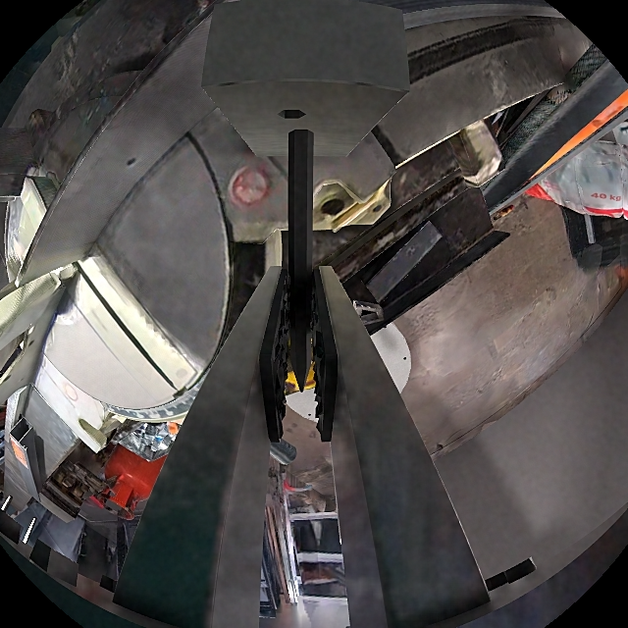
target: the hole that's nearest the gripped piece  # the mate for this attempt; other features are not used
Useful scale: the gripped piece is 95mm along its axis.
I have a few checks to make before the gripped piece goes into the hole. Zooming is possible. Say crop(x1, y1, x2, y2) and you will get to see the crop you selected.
crop(210, 60, 420, 270)
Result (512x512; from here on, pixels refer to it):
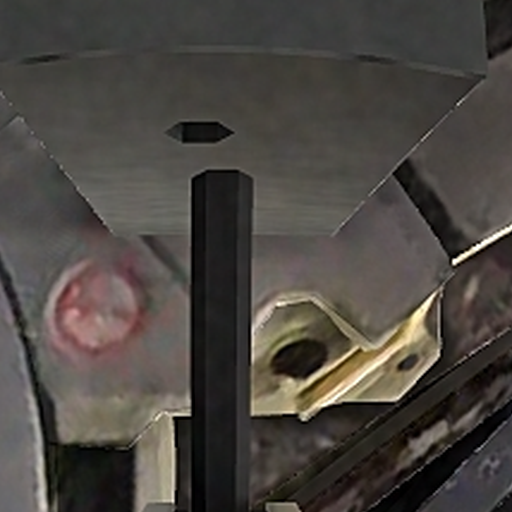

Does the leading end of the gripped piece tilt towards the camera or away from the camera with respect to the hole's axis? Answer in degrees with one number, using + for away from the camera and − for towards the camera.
-1.2

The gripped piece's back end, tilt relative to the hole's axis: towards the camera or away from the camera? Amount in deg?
Away, 1.2 degrees

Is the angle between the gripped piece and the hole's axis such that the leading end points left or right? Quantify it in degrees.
Left, 0.3 degrees

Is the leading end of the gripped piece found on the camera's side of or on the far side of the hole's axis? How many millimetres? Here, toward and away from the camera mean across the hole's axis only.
Camera's side, 9 mm

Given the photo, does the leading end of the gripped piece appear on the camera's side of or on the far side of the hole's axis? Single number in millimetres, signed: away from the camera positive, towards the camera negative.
-9

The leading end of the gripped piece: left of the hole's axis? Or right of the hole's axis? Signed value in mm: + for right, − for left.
+3
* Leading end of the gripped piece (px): [222, 175]
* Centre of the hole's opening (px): [198, 132]
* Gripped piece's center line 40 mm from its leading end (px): [220, 474]
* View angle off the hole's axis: 68.9 degrees
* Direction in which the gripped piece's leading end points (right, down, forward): [0.01, -0.92, -0.39]
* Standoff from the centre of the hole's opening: 10 mm
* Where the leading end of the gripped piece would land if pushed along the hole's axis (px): [223, 110]
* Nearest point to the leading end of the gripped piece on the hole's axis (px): [197, 193]
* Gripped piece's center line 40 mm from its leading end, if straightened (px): [218, 475]
